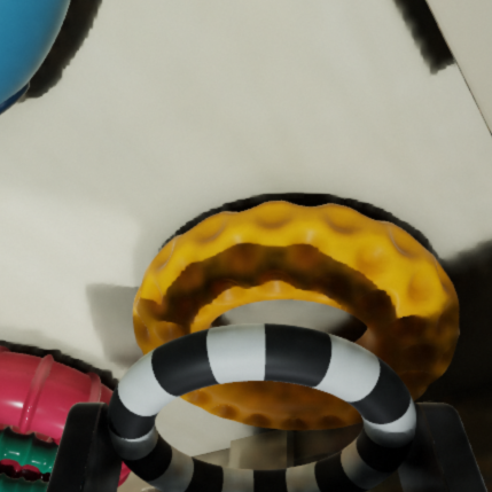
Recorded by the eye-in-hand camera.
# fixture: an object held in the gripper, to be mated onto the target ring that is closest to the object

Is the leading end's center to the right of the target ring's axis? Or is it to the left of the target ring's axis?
left
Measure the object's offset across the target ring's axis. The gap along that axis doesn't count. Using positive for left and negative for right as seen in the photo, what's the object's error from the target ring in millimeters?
+7 mm
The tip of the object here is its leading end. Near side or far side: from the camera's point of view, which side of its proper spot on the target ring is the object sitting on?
Near side
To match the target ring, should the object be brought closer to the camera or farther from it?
Farther
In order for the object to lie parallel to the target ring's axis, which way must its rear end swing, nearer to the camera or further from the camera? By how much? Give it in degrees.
further, 5°
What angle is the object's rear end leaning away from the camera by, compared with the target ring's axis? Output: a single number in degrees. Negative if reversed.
-5
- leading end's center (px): (255, 412)
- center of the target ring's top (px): (286, 367)
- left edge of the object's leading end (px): (120, 412)
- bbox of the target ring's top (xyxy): [146, 268, 442, 433]
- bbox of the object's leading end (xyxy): [118, 317, 401, 477]
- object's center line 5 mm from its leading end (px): (256, 433)
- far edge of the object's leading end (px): (257, 477)
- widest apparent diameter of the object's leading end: 283 px
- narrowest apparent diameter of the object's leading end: 160 px
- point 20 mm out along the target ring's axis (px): (285, 436)
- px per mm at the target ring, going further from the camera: 2.0
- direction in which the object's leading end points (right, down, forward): [0.06, -0.69, 0.72]
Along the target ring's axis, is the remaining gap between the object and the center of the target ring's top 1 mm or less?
no
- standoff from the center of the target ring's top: 25 mm
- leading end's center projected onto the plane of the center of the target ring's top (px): (261, 318)
